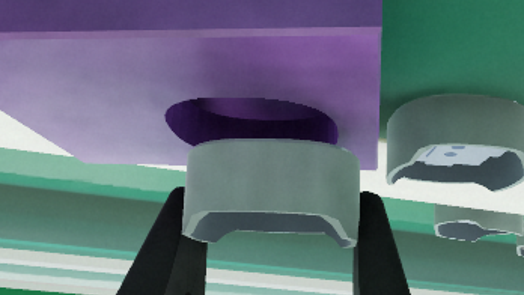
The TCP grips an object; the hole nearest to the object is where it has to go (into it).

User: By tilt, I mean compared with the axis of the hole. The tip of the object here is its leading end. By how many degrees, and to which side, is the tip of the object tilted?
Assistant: 1.7° to the left
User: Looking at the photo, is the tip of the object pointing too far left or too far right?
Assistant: It's pointing too far left.
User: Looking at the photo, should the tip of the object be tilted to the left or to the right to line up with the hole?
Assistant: To the right.
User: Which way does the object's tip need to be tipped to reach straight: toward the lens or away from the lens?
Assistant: Away from the lens, by 3.5°.
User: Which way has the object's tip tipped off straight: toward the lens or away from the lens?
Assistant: Toward the lens, by 3.5°.
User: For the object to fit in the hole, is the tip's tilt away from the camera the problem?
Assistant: No
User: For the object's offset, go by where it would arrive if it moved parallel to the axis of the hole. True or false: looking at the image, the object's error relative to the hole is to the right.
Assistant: True
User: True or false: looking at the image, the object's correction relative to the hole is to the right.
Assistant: False
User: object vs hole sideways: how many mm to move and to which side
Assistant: 3.6 mm, left
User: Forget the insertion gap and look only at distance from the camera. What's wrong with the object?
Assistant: Too close to the camera.
